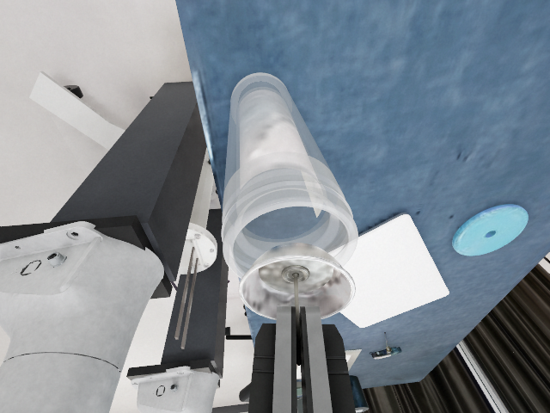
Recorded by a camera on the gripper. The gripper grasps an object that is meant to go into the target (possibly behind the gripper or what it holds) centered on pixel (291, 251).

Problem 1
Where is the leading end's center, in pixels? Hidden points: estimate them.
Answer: (295, 265)

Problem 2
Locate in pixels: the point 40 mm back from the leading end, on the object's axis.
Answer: (298, 362)

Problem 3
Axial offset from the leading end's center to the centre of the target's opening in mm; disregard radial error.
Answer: 4.8 mm

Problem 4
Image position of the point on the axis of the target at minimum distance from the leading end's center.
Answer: (293, 260)

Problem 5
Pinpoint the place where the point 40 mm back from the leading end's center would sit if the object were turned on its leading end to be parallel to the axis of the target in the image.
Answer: (313, 362)

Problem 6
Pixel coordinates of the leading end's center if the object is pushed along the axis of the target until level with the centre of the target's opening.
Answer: (293, 256)

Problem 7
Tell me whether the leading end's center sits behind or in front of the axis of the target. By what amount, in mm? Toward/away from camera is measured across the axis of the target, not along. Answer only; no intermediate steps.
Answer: behind, 3.7 mm

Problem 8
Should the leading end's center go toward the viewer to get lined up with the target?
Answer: yes

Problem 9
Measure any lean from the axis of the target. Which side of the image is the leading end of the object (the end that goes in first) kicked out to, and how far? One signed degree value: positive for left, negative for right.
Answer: -7°

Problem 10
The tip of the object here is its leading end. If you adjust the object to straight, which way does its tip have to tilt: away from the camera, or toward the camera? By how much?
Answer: Toward the camera, 2 degrees

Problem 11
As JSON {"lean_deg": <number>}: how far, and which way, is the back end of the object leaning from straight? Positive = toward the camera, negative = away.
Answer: {"lean_deg": 2}
